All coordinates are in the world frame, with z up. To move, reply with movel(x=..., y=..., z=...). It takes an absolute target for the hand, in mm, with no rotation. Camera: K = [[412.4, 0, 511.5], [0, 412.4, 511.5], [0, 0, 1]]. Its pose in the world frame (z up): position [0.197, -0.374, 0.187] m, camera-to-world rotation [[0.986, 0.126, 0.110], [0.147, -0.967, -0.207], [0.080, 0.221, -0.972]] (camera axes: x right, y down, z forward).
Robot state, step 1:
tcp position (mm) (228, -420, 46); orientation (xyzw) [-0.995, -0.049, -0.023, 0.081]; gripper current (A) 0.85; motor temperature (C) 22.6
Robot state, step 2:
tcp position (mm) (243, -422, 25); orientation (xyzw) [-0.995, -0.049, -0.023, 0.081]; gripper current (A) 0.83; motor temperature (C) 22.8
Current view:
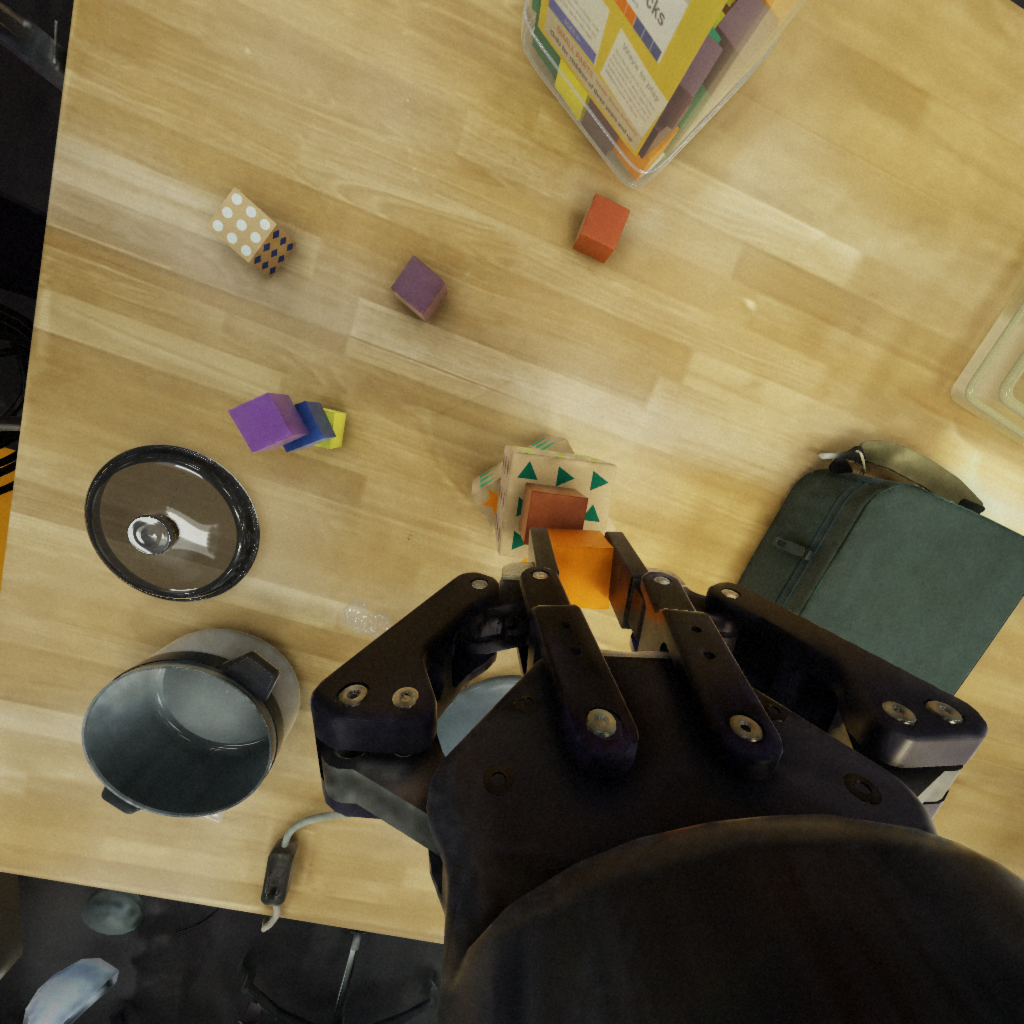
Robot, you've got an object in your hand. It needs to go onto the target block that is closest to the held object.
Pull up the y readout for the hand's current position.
-422

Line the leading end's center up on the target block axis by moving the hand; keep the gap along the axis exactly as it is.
movel(x=235, y=-408, z=25)

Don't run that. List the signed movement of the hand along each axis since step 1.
(15, -2, -21)
